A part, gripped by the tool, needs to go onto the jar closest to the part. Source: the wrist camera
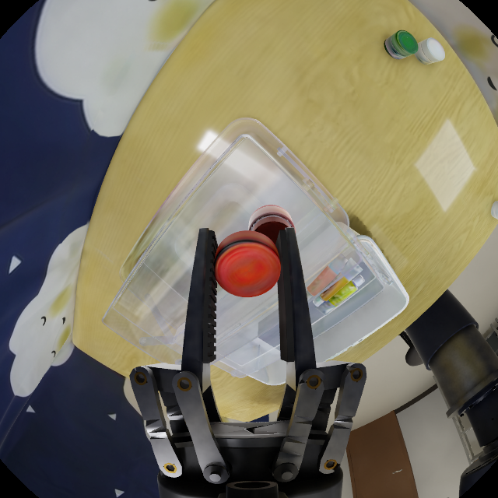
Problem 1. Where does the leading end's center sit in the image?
(247, 259)
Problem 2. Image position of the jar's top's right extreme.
(294, 241)
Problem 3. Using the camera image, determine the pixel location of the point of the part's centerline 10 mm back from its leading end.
(247, 269)
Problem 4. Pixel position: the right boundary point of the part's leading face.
(278, 258)
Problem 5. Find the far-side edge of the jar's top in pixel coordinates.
(272, 261)
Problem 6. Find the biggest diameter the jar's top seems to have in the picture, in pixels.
44 px
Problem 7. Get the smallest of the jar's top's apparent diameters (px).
40 px
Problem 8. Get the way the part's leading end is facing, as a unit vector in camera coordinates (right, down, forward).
[-0.02, -0.45, 0.89]
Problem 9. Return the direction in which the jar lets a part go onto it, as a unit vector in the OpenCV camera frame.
[0.04, -0.46, 0.89]
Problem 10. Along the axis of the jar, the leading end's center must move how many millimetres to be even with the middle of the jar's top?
25.7 mm
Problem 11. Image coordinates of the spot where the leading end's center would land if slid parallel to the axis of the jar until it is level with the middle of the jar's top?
(248, 239)
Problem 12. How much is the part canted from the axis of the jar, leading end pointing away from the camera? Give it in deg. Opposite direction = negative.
0
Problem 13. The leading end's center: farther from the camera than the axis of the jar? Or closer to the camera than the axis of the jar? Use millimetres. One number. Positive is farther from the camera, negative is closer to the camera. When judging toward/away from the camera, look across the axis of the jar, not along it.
-2.2
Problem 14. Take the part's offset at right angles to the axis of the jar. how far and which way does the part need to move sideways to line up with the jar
15.2 mm right
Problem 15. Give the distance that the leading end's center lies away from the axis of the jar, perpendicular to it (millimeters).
15.4 mm
